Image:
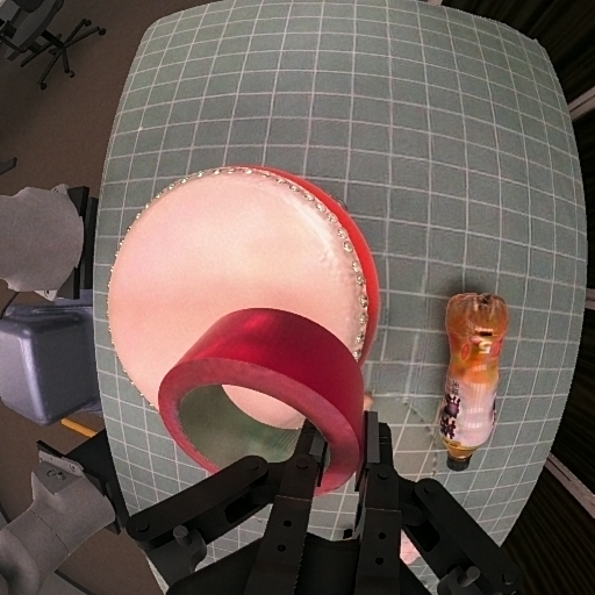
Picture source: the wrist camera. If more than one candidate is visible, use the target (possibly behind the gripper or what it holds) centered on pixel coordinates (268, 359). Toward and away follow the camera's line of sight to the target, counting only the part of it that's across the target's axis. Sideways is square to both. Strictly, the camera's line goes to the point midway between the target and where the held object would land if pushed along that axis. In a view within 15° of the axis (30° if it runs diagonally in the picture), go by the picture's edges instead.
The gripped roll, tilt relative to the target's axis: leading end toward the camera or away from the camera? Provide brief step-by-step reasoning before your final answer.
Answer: If it were straight, the gripped roll would be seen about 24° from end-on
It's seen about 45° from end-on
Its rear end leans 45 - 24 = 21° away from the camera, so its leading end points toward the camera
Final answer: toward
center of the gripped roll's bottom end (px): x=275, y=385
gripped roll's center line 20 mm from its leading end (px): x=265, y=408
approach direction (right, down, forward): [0.11, -0.07, 0.99]
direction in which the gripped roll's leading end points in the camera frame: [0.22, -0.40, 0.89]
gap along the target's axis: 24.3 mm
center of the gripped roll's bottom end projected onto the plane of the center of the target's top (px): x=282, y=372
